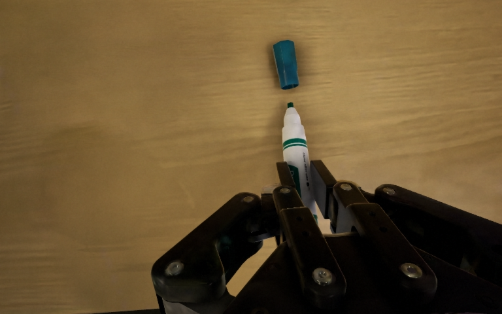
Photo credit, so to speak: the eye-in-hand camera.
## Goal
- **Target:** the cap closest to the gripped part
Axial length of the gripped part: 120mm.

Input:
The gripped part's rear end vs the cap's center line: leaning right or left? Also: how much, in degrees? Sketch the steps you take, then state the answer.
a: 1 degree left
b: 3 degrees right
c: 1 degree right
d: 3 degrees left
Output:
Leading end at (290, 102)
50 mm back along its center line: (296, 161)
If it were straight, that would be at (301, 165)
The difference has a component of 3.3 px left
At about 1.38 px/mm, that's 3.3 / 1.38 = 2.4 mm
Its rear end leans asin(2.4 / 50) = 3° that way, so its leading end points right
=> d

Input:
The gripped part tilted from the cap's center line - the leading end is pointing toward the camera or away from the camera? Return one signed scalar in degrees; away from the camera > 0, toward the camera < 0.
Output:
26
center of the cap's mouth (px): (290, 86)
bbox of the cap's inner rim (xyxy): [281, 84, 298, 89]
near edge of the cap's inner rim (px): (289, 84)
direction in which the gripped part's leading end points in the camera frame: [-0.02, -0.91, 0.42]
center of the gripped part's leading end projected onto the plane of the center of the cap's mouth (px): (288, 87)
